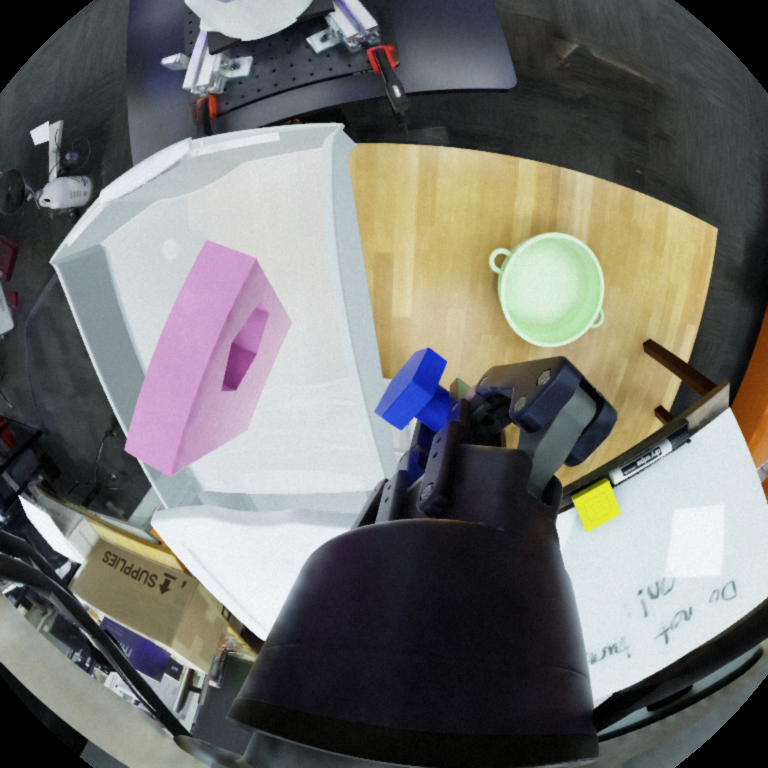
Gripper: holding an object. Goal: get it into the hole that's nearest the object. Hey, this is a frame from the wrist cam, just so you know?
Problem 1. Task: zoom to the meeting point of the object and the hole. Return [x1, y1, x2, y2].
[160, 210, 490, 540]
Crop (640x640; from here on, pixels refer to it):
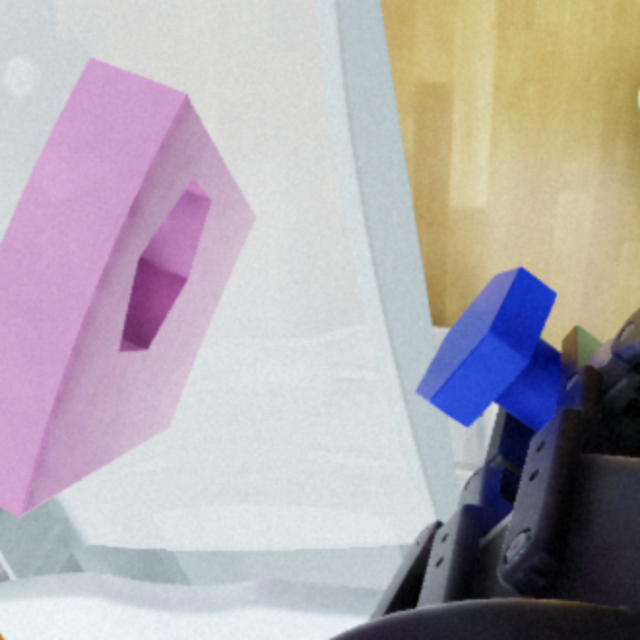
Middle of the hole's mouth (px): [167, 270]
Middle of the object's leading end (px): [464, 332]
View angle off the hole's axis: 75°
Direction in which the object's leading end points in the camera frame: [-0.81, -0.57, -0.15]
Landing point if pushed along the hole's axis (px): [203, 219]
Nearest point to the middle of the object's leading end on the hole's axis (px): [451, 391]
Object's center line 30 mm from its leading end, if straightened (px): [558, 373]
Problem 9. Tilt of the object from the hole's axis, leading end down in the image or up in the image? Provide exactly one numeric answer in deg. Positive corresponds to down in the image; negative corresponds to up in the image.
-12
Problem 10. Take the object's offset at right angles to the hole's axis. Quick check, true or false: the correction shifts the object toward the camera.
True
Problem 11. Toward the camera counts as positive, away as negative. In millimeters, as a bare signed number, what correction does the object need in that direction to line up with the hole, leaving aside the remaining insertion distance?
14.2
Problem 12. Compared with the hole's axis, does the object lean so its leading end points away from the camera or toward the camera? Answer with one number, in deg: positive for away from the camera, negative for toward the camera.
0
